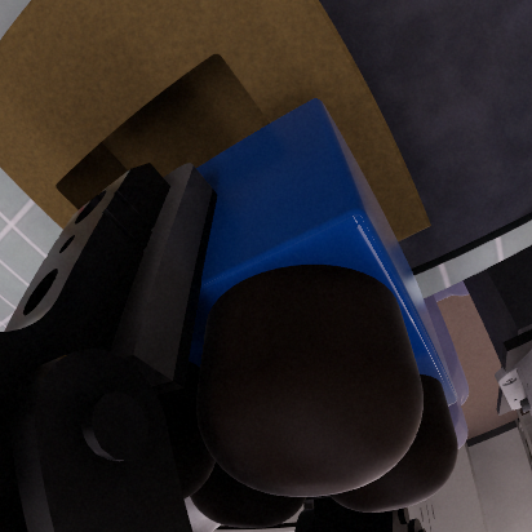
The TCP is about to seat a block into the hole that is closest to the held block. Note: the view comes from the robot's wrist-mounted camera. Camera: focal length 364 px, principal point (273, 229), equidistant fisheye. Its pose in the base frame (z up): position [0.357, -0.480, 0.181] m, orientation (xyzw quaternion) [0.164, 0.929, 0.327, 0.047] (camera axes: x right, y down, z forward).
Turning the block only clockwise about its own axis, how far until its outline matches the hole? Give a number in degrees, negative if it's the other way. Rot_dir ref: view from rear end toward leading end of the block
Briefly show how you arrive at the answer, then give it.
Across its leading end, its midline runs from (179, 302) to (380, 207)
Matched to the hole, that would run from (179, 302) to (380, 206)
So it's rolled about 0°
So: 0
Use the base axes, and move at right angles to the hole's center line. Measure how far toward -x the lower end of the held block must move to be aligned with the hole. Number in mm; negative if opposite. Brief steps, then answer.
Move to the right ≈ -21.4 mm, along [-0.87, 0.49, 0.00]
Move away from the viewer ≈ -0.4 mm, along [0.49, 0.87, 0.00]
x: -21.4 × -0.87 + -0.4 × 0.49 = 18.4 mm
So: -18.4
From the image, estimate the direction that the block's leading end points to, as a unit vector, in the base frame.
[-0.01, 0.01, -1.00]
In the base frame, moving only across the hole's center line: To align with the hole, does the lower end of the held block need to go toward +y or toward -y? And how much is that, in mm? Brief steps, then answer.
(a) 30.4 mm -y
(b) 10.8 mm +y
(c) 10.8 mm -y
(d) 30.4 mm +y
Move to the right ≈ -21.4 mm, along [-0.87, 0.49, 0.00]
Move away from the viewer ≈ -0.4 mm, along [0.49, 0.87, 0.00]
y: -21.4 × 0.49 + -0.4 × 0.87 = -10.8 mm
So: c
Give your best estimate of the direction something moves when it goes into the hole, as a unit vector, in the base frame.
[0.00, 0.00, -1.00]
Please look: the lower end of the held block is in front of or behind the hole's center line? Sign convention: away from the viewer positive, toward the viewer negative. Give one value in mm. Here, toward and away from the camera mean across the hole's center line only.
0.4
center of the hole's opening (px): (195, 208)
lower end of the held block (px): (268, 261)
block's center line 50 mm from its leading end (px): (269, 461)
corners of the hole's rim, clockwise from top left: (54, 186), (217, 51), (344, 232), (186, 306)
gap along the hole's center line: 18.1 mm
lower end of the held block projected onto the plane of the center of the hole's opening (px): (268, 218)
